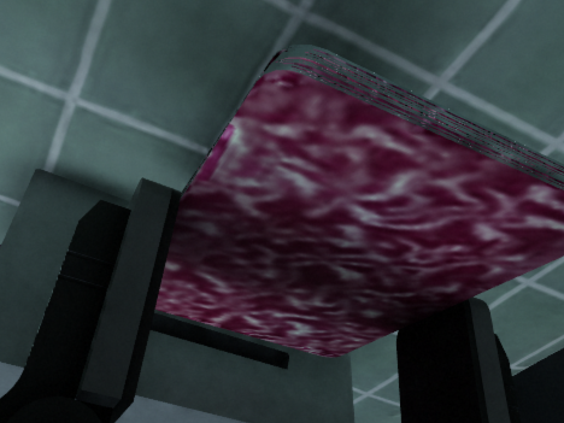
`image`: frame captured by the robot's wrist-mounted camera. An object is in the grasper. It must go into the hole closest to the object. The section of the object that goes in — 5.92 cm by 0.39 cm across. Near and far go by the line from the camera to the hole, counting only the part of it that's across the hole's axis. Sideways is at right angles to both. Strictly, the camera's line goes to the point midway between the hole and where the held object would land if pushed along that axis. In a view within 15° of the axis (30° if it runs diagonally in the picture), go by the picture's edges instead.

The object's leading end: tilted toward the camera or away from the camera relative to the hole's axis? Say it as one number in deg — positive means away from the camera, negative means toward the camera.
12

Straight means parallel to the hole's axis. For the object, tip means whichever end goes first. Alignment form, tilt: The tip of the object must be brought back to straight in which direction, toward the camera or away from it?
The tip must be brought back 12° toward the camera.

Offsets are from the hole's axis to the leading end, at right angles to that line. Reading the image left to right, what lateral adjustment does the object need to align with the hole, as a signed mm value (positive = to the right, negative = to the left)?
-6 mm

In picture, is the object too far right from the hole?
Yes
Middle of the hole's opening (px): (192, 332)
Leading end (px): (230, 323)
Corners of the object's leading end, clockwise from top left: (127, 285), (327, 344), (326, 358), (122, 300)
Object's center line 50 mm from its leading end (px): (332, 249)
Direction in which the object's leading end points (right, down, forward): [-0.44, 0.43, 0.79]
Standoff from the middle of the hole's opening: 0.016 m
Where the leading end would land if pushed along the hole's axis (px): (205, 349)
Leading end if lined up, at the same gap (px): (216, 305)
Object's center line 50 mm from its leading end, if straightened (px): (344, 207)
